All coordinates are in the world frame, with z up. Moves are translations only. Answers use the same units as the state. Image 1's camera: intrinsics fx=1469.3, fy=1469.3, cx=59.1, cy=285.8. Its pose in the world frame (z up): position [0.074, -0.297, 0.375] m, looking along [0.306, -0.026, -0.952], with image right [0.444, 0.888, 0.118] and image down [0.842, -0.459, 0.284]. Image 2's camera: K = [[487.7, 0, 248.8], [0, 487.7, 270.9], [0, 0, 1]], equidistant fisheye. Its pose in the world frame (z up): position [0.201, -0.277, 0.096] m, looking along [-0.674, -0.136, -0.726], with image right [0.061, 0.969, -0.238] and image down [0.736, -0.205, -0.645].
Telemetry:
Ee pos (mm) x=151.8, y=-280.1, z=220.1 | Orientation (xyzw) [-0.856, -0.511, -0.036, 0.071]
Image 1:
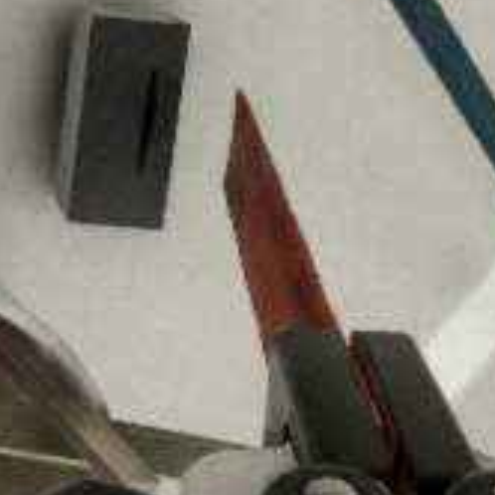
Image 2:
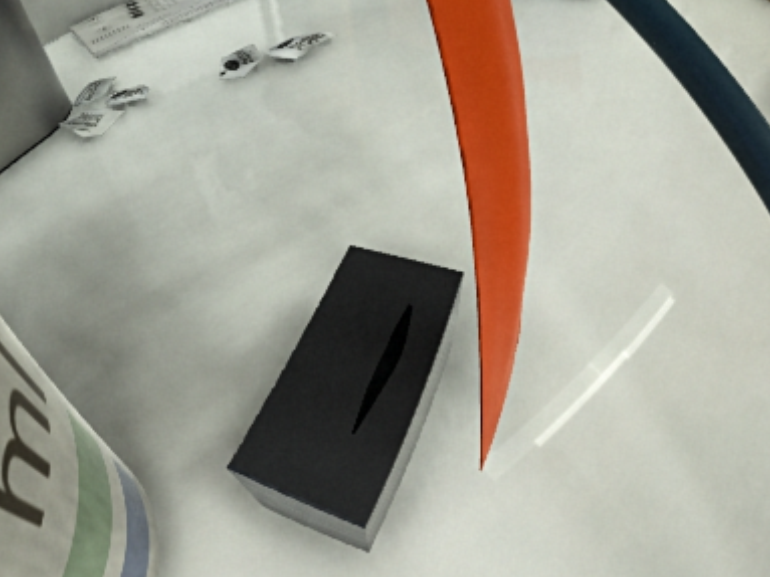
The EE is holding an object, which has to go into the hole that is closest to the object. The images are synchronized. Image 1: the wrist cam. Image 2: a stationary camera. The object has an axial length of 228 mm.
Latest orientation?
[-0.856, -0.511, -0.036, 0.071]

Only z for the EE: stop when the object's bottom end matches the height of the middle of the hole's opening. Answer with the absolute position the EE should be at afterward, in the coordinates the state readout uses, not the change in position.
x=151.8, y=-280.1, z=217.3

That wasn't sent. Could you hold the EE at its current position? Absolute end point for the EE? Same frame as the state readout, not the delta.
x=151.8, y=-280.1, z=220.1
